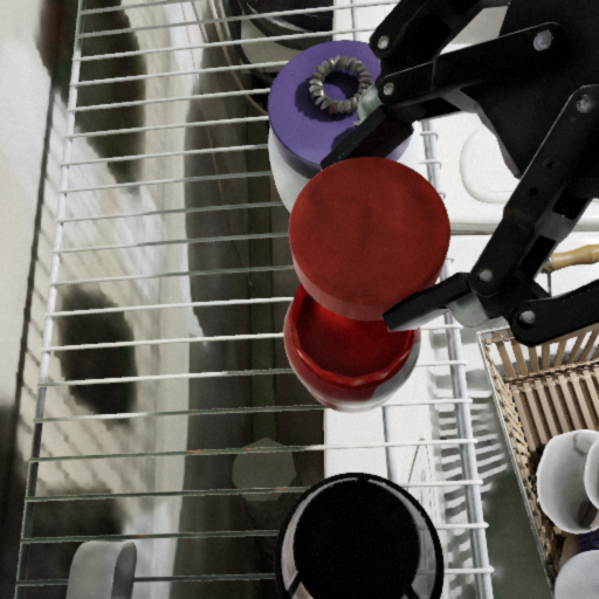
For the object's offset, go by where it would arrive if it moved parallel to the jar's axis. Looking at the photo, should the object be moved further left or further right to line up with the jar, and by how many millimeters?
Further left, 4 mm
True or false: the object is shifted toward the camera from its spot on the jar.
False
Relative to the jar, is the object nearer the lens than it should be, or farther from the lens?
Farther
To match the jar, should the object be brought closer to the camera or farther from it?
Closer
